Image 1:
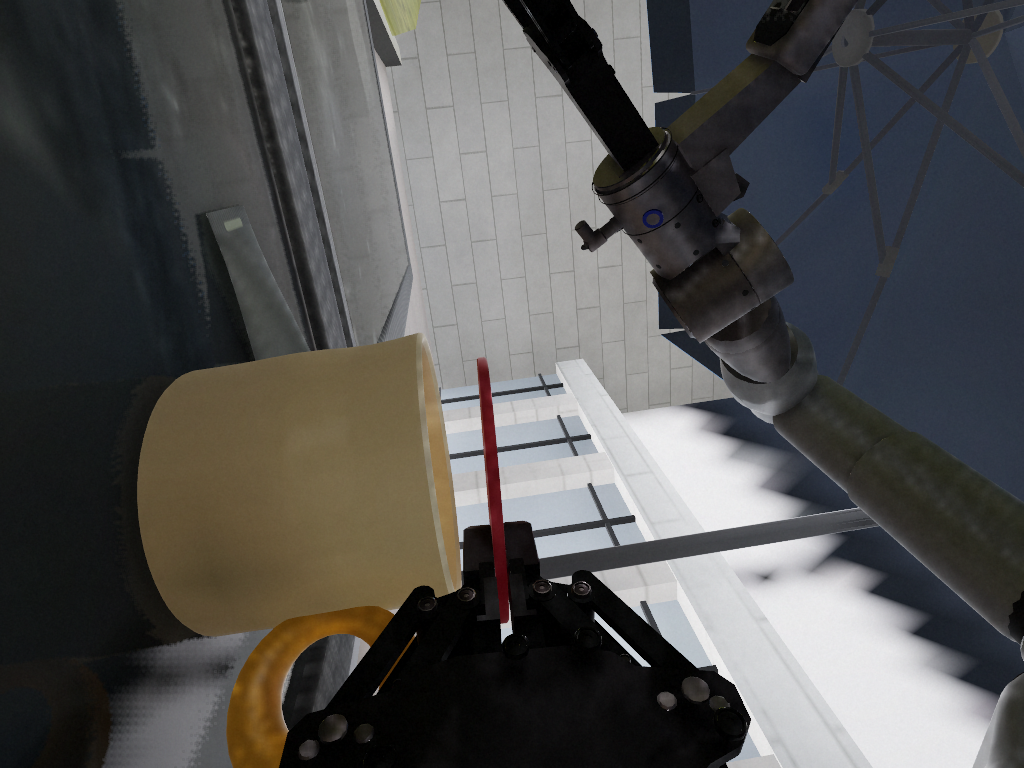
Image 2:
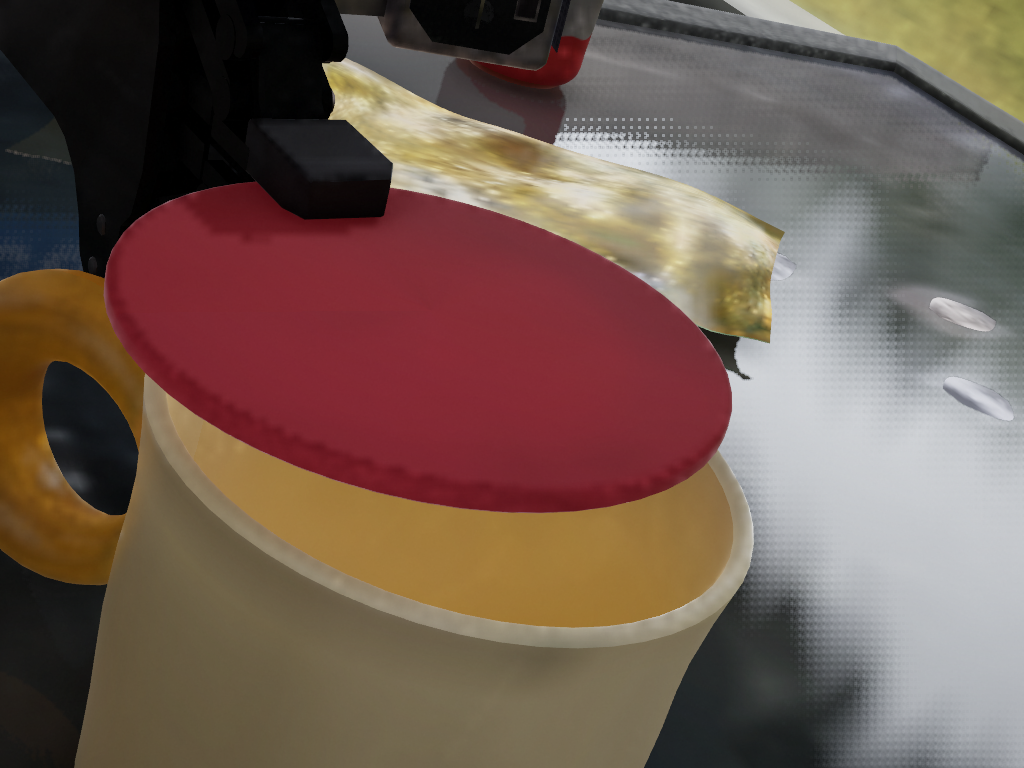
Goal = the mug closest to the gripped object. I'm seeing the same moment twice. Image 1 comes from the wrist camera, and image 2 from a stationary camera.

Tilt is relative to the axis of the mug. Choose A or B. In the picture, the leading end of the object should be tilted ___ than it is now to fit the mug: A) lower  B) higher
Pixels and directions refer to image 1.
A

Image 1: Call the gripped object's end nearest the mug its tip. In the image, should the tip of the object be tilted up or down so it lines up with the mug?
down

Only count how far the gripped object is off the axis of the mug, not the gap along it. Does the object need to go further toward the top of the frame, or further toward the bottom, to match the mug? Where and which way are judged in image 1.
Further toward the top

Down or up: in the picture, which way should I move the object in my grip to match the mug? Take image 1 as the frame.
up

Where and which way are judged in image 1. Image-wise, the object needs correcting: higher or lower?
Higher
